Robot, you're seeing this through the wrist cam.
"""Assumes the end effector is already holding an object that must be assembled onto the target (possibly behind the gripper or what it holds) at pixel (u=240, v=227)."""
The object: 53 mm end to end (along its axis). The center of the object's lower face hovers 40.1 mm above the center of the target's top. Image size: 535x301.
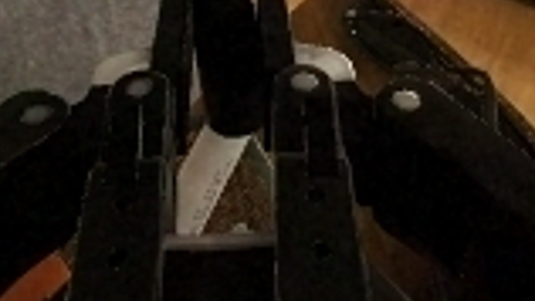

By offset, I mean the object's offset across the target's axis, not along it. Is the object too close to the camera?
No.

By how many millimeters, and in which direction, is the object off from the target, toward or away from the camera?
7.9 mm away from the camera

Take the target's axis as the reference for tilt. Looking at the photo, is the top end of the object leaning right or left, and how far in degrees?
Left, 8°

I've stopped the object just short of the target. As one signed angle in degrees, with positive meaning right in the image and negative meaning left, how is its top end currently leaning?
-8°

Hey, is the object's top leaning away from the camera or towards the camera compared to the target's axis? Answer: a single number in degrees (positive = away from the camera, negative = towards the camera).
5

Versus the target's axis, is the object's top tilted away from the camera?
yes

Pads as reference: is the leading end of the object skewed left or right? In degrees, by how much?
right, 6°

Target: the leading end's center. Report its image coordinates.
(238, 111)

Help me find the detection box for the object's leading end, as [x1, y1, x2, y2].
[205, 86, 272, 138]

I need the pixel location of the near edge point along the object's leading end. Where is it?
(237, 138)

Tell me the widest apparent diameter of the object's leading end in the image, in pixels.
68 px

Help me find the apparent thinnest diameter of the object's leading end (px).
51 px

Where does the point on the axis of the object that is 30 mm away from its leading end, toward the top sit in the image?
(224, 24)

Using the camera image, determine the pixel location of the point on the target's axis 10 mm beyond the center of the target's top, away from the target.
(241, 206)

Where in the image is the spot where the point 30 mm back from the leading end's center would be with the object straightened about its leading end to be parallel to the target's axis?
(240, 30)
